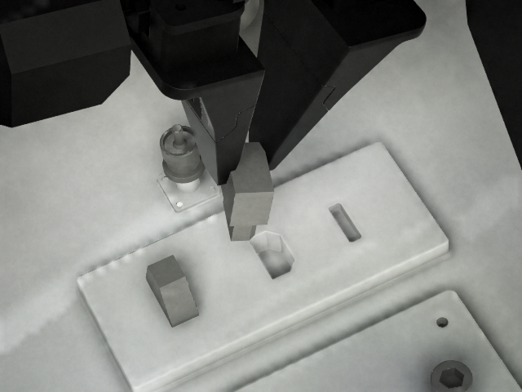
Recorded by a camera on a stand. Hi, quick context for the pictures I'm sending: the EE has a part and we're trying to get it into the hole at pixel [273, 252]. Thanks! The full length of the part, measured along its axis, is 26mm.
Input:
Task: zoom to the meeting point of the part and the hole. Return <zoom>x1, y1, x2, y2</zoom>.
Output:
<zoom>150, 110, 350, 310</zoom>
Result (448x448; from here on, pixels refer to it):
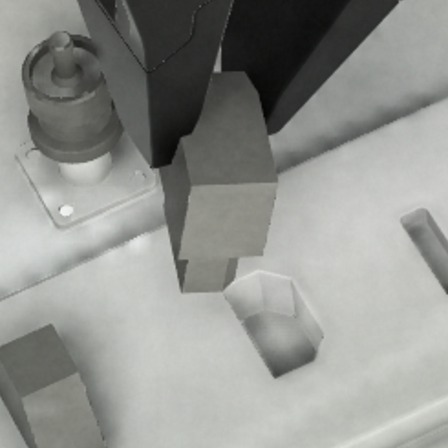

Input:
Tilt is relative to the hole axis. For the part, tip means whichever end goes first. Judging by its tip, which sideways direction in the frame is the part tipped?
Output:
Left

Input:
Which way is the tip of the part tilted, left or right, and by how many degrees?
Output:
Left, 13.2 degrees

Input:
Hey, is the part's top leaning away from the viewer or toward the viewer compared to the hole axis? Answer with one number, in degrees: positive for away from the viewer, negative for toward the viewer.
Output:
4.4

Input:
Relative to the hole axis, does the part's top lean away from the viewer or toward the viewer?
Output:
away

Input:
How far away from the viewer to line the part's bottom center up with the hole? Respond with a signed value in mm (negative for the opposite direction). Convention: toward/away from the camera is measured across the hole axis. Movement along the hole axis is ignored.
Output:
5

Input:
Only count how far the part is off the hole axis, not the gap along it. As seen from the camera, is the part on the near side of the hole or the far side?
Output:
near

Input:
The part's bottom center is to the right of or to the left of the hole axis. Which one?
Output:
left

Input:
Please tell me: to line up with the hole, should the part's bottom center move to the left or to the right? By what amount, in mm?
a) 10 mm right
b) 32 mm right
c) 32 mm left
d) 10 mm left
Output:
a

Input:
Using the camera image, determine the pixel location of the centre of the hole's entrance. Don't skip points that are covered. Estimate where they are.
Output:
(277, 318)

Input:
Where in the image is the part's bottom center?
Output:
(199, 248)

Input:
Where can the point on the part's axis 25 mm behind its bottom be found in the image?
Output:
(221, 131)

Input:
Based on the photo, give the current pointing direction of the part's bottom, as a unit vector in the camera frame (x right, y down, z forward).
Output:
[-0.13, 0.66, 0.74]

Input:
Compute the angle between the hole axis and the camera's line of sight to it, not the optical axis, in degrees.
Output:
34.0°

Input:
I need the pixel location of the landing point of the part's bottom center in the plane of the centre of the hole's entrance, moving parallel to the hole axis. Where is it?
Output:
(217, 353)

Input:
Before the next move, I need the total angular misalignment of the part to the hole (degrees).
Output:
13.9°
